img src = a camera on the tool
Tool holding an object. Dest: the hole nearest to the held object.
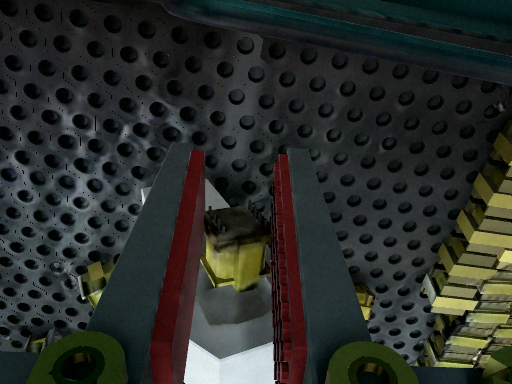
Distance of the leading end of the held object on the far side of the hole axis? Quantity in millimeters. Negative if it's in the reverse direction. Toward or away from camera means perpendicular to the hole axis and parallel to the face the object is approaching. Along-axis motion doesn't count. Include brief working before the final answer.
Leading end at (234, 270), hole at (233, 289)
Gap along the axis ≈ 12.3 mm
Pushed straight in, it lands at (233, 304)
Its miss has a component of 14.9 px to the near side
Scale that way ≈ 2.74 px/mm
Offset = 14.9 / 2.74 = 5.4 mm
So: -5.4

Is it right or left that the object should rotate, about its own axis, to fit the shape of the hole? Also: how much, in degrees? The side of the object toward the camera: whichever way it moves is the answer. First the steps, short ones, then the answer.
Across its leading end, its midline runs from (205, 275) to (262, 264)
Matched to the hole, that would run from (206, 276) to (262, 264)
So it's rolled about 2° left
So: 2 degrees right

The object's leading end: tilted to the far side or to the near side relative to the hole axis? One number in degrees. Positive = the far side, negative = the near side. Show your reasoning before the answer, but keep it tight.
Leading end at (234, 270)
10 mm back along its center line: (236, 236)
If it were straight, that would be at (235, 239)
The difference has a component of 3.7 px to the far side
At about 2.67 px/mm, that's 3.7 / 2.67 = 1.4 mm
Its back end leans asin(1.4 / 10) = 8° that way, so its leading end points to the near side
So: -8

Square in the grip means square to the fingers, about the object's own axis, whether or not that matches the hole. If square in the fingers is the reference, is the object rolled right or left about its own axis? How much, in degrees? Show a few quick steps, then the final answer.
Across its leading end, its midline runs from (205, 275) to (262, 264)
Square in the fingers, that would run from (204, 268) to (264, 271)
So it's rolled about 22° right
So: 22 degrees right

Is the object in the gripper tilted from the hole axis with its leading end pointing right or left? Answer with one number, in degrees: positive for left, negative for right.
1

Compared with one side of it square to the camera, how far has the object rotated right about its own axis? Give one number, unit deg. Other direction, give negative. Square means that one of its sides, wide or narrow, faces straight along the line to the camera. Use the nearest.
22
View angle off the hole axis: 44 degrees
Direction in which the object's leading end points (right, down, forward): [-0.06, 0.89, 0.45]
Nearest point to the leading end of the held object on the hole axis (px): (234, 255)
